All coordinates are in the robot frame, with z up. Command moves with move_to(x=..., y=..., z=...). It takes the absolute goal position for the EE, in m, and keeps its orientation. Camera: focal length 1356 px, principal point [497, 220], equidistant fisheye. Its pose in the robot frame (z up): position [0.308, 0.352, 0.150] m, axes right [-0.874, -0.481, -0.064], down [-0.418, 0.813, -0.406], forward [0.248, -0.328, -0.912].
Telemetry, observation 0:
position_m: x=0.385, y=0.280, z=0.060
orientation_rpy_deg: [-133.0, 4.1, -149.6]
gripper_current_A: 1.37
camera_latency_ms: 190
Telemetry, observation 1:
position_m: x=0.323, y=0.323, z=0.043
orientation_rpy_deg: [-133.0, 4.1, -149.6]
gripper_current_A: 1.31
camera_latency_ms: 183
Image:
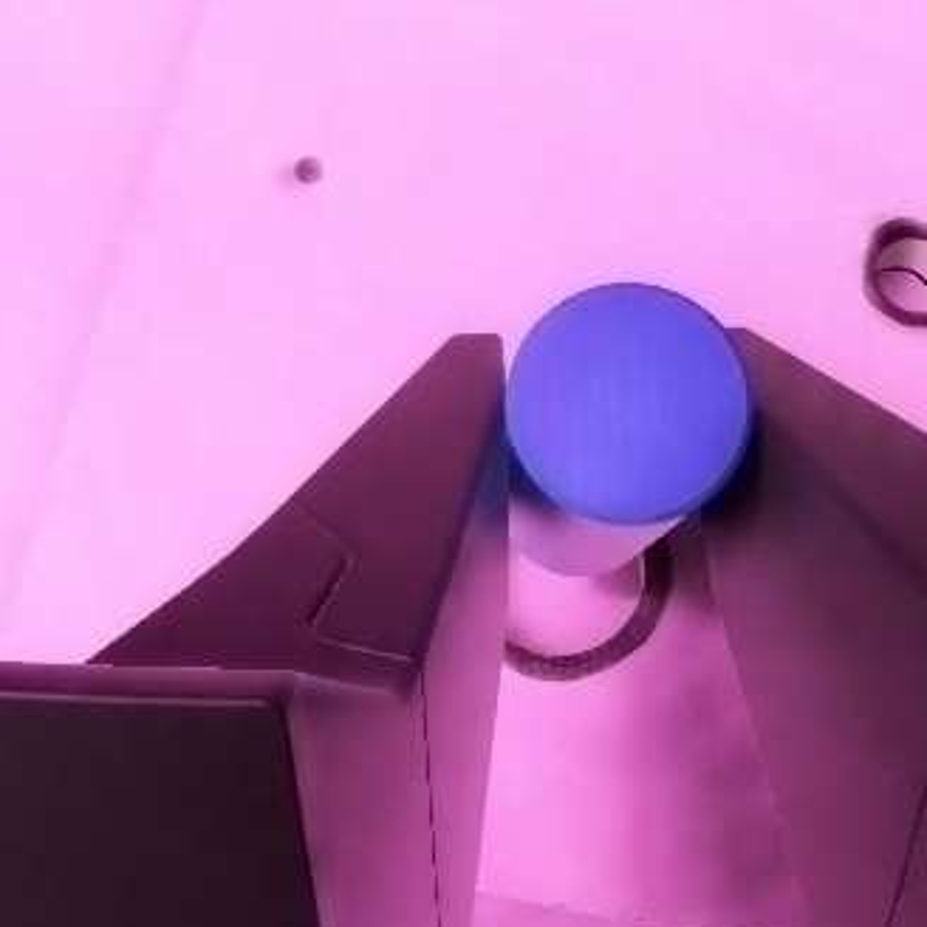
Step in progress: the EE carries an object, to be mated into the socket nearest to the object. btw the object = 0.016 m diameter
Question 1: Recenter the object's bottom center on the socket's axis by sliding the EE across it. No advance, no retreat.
move_to(x=0.321, y=0.330, z=0.043)
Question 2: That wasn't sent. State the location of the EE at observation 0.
x=0.385, y=0.280, z=0.060
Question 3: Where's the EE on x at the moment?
0.323 m
